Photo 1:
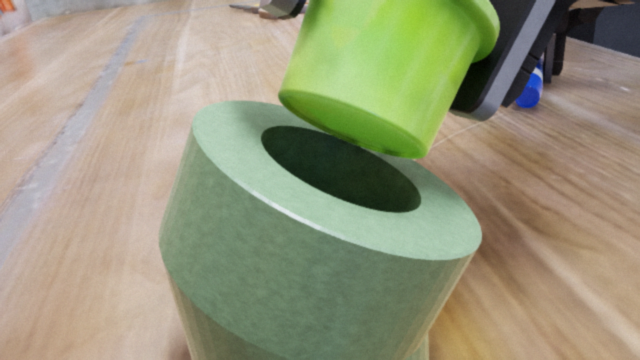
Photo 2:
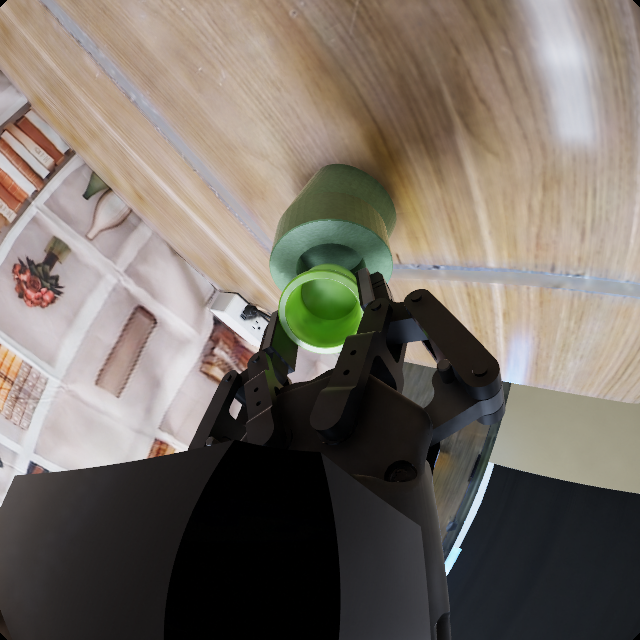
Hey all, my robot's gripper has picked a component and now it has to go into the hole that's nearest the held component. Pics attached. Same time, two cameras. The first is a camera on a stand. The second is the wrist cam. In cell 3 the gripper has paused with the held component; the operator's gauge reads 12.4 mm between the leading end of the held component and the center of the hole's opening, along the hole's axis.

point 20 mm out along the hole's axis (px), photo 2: [330, 293]
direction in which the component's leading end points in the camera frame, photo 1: [-0.38, 0.92, -0.10]
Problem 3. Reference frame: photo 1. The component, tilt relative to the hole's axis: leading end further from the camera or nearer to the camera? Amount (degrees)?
nearer, 26.6°
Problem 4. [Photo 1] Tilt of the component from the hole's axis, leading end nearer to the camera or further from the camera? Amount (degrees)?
nearer, 26.6°
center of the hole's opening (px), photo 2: [331, 271]
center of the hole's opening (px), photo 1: [342, 165]
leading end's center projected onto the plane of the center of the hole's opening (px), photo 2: [329, 279]
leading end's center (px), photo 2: [329, 292]
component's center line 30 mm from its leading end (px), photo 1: [393, 21]
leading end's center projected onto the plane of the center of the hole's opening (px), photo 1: [332, 170]
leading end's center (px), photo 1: [350, 128]
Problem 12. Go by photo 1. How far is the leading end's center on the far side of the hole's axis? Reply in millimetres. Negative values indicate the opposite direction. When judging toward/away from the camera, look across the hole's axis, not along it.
-7.4
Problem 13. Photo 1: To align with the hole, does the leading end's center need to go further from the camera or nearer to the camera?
further
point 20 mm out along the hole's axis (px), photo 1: [372, 98]
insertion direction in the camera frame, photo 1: [-0.37, 0.86, 0.36]
